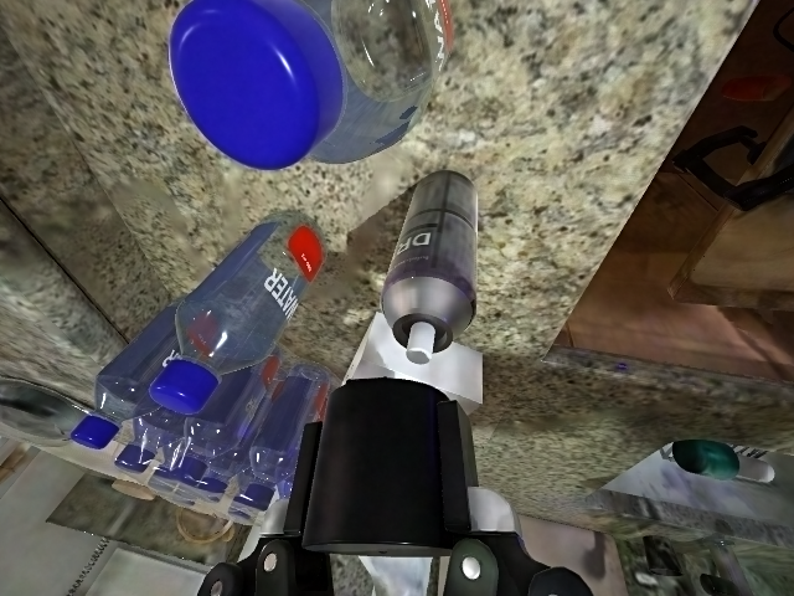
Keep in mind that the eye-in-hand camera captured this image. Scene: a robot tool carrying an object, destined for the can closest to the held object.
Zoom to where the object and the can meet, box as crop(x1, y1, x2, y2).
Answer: crop(240, 300, 480, 540)
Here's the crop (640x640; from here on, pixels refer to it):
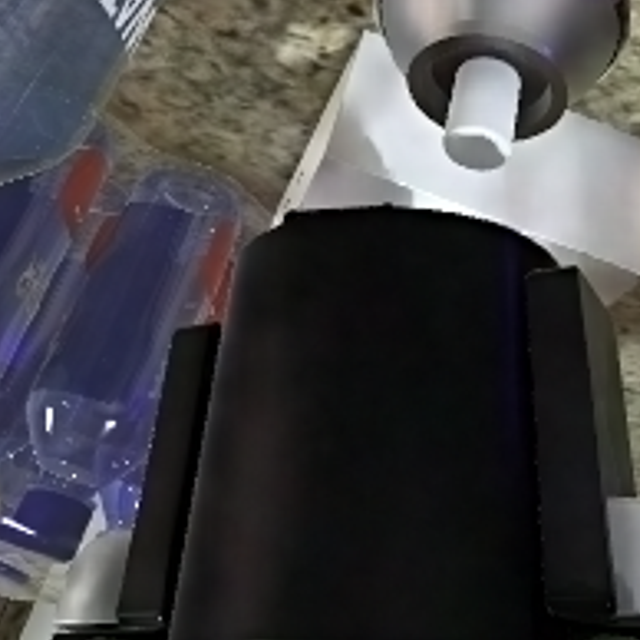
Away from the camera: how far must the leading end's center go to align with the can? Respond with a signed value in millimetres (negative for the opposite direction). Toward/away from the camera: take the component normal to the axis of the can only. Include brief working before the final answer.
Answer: Leading end at [398, 284], can at [475, 153]
Gap along the axis ≈ 24.1 mm
Pushed straight on, it lands at [426, 158]
Its miss has a component of 15.4 px away from the camera
Scale that way ≈ 3.38 px/mm
Offset = 15.4 / 3.38 = 4.6 mm
So: -4.6
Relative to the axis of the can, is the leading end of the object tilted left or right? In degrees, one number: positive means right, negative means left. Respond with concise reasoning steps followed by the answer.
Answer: Leading end at [398, 284]
30 mm back along its center line: [389, 504]
If it were straight, that would be at [352, 495]
The difference has a component of 38.4 px right
At about 7.56 px/mm, that's 38.4 / 7.56 = 5.1 mm
Its back end leans asin(5.1 / 30) = 10° that way, so its leading end points left
So: -10
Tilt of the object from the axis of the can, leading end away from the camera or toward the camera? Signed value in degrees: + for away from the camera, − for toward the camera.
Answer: -4
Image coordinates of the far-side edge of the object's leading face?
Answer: [388, 343]
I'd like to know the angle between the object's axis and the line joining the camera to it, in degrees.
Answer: 67 deg
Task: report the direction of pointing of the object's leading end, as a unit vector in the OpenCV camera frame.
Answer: [0.02, -0.75, 0.67]
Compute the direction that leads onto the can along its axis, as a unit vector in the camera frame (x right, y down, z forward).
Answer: [0.19, -0.68, 0.71]
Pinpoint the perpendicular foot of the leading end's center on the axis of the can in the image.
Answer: [453, 282]
